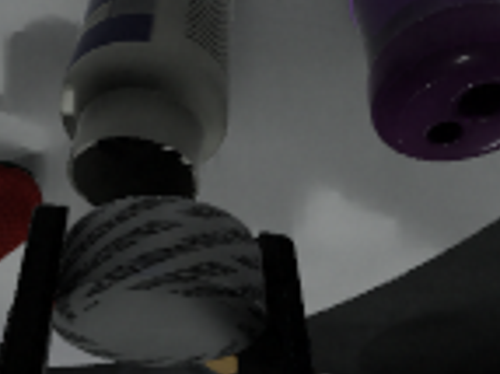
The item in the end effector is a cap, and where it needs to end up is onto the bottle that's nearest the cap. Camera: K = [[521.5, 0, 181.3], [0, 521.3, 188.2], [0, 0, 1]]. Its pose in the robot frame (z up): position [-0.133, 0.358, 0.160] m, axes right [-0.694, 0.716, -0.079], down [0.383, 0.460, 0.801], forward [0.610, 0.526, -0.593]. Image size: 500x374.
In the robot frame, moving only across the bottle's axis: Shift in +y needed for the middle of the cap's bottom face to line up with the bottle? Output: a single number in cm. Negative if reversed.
+0.07
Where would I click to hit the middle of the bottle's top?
[133, 181]
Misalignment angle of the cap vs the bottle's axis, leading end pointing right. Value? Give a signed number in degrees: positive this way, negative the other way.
-3.8
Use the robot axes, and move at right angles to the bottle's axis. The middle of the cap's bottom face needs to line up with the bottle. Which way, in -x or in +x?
+x
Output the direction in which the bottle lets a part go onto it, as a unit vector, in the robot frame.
[0.00, 0.00, -1.00]
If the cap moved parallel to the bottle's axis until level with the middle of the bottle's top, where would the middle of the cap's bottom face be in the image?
[172, 154]
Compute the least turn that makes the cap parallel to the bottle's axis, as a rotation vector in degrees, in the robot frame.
[2, 4, 0]
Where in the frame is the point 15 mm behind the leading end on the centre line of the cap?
[158, 322]
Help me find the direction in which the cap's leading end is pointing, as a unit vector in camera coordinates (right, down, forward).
[0.01, -0.78, 0.62]
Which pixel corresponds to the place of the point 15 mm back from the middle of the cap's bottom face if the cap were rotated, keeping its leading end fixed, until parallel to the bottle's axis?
[153, 323]
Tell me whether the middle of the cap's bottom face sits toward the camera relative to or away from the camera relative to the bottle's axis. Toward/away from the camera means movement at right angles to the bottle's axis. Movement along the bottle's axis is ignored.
toward
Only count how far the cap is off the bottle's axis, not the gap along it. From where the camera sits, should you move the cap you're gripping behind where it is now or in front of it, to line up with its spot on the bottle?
Behind
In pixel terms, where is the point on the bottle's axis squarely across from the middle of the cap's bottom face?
[117, 275]
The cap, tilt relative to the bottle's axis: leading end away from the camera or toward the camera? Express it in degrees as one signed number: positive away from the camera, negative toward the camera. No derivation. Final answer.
+2.6
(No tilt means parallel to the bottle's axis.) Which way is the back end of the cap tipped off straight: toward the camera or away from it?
The back end is tipped toward the camera.
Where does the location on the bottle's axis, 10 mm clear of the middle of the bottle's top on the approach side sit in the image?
[127, 214]
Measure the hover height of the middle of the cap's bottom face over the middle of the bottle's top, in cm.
2.61 cm
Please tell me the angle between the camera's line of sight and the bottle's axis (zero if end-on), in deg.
53.6°
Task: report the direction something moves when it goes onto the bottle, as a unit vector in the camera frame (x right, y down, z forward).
[0.08, -0.80, 0.59]
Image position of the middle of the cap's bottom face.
[161, 253]
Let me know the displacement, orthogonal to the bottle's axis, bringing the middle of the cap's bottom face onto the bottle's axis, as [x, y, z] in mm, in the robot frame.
[15.2, 0.7, 0.0]
